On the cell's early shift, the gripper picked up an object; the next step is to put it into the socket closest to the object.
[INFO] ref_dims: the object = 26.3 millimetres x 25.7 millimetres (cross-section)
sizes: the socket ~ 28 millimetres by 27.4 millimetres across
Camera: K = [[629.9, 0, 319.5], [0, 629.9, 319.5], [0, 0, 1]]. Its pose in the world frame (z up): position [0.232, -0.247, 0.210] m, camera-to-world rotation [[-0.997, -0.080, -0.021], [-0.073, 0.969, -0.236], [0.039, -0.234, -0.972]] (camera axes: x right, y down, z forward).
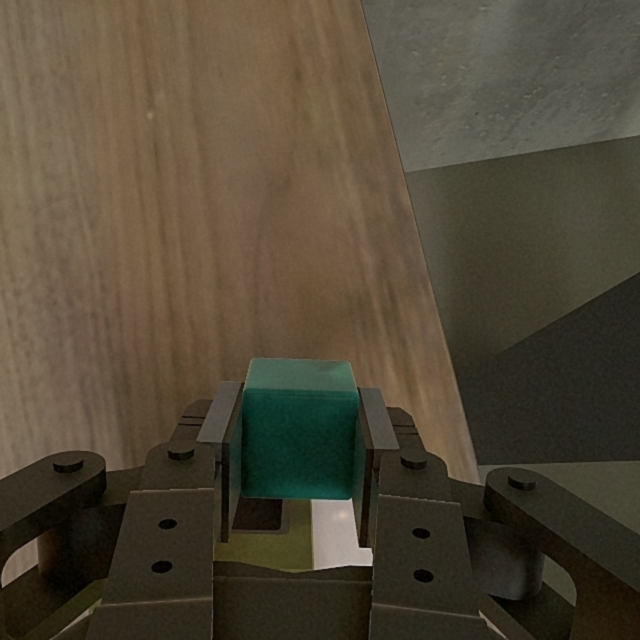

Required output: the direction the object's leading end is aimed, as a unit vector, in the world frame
[-0.03, 0.89, -0.46]
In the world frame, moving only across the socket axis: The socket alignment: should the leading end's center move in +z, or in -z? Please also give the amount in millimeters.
2 mm +z
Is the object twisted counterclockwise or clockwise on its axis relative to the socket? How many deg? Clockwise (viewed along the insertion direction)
1° counterclockwise
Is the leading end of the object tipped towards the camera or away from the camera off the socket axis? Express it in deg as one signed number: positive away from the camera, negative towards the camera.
6
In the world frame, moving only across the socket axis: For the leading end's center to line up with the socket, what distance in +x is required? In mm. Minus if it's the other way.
17
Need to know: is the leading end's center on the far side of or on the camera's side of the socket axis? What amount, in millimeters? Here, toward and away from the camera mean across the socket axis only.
1 mm to the far side
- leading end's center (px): (296, 474)
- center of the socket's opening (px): (226, 503)
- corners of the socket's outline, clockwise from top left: (180, 481), (283, 483), (280, 530), (157, 527)
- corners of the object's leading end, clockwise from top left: (248, 450), (345, 453), (353, 502), (239, 499)
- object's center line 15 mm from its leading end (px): (299, 419)
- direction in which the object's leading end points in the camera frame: [-0.05, 0.97, 0.24]
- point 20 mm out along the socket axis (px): (227, 426)
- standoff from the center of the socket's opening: 7 mm
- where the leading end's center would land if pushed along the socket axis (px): (295, 502)
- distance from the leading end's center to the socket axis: 17 mm
